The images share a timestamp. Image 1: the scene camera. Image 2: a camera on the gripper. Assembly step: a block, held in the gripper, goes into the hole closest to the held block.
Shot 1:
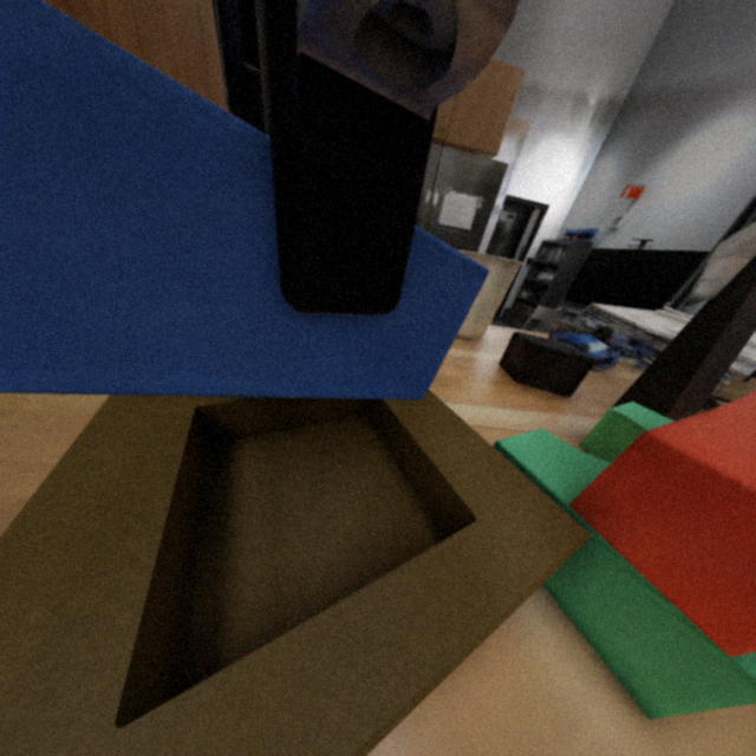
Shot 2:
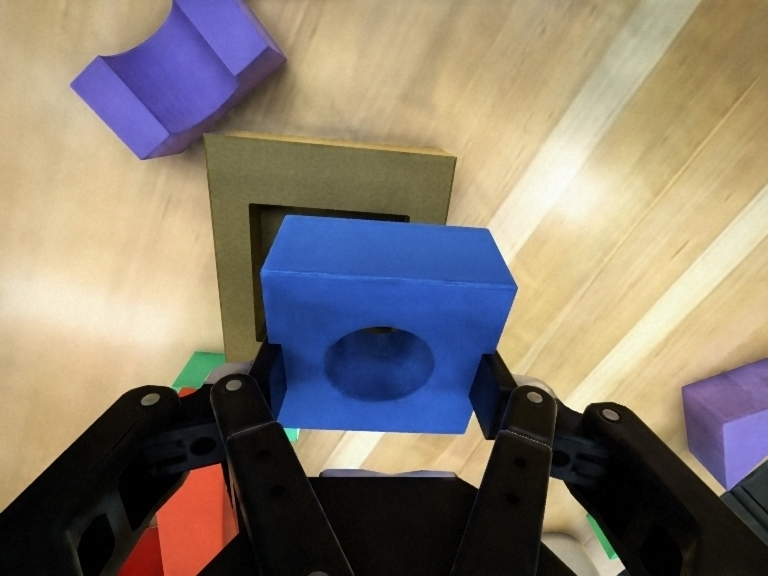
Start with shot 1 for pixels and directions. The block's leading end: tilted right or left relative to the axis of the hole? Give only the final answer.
Left

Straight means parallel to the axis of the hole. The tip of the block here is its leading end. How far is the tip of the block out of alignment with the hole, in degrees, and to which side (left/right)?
12 degrees, left

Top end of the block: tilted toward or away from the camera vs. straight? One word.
away

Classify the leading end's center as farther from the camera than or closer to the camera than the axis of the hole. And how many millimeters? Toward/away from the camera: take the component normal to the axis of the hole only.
Farther, 23.4 mm

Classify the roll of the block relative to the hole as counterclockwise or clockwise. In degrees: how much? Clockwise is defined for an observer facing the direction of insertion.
Counterclockwise, 1 degree

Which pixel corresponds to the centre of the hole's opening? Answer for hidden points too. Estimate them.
[317, 455]

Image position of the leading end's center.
[274, 332]

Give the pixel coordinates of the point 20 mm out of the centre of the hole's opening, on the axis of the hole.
[318, 410]

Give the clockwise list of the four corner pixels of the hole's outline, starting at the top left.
[195, 406], [370, 383], [478, 519], [110, 736]

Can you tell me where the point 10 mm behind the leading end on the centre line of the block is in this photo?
[278, 302]

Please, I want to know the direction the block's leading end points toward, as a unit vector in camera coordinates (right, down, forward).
[-0.34, 0.85, 0.40]

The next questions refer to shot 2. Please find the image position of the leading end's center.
[380, 301]

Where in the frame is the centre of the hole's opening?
[328, 282]

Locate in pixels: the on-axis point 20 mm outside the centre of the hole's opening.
[324, 300]

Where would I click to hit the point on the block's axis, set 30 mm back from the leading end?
[381, 352]

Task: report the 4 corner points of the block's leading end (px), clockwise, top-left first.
[284, 213], [489, 227], [450, 365], [295, 358]

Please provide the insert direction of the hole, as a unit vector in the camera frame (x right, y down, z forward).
[-0.04, -0.42, 0.91]

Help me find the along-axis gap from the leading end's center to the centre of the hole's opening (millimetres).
34.8 mm

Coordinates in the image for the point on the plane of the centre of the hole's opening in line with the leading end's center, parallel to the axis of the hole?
[378, 270]

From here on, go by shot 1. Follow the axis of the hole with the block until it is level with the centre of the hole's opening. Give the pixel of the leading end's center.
[280, 414]

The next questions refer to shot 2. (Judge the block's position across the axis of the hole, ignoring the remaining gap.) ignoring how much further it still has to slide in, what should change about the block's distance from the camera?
make it farther

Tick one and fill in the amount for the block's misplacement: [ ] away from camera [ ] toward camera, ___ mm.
Toward camera, 9.2 mm
